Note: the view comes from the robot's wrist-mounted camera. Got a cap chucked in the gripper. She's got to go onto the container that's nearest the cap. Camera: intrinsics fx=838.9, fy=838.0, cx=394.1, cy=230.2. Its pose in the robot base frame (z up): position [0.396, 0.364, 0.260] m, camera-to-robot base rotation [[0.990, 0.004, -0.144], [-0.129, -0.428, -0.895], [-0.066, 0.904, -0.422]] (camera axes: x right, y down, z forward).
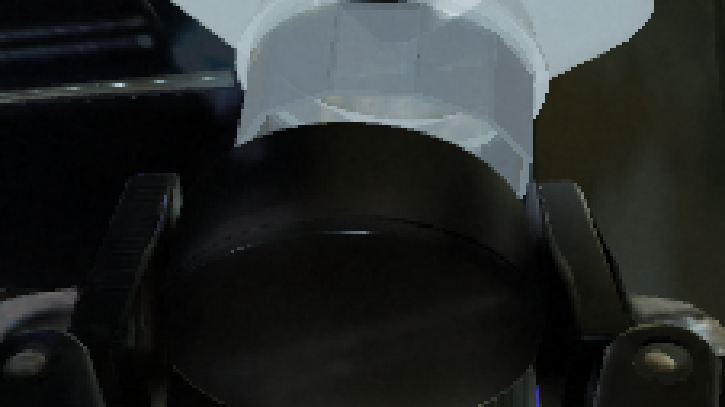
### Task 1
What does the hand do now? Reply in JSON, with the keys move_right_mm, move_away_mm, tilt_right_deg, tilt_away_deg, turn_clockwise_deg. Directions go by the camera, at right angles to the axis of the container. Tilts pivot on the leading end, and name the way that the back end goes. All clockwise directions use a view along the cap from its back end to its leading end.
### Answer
{"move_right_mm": 3.6, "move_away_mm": 2.7, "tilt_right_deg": -4, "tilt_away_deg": 13, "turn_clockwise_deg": 0}
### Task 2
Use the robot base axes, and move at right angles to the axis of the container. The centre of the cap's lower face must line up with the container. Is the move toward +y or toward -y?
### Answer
-y
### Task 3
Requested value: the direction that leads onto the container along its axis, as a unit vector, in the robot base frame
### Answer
[0.00, 0.00, -1.00]
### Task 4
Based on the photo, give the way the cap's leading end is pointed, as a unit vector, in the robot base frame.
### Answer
[-0.10, -0.21, -0.97]
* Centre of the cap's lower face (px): (355, 245)
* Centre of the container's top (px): (384, 174)
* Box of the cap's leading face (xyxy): [177, 120, 530, 336]
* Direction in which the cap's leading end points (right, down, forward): [-0.01, -0.79, 0.62]
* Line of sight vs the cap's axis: 53 degrees
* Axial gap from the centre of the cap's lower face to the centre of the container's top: 15 mm
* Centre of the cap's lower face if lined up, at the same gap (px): (377, 254)
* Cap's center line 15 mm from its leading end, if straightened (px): (347, 336)
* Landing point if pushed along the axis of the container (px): (363, 164)
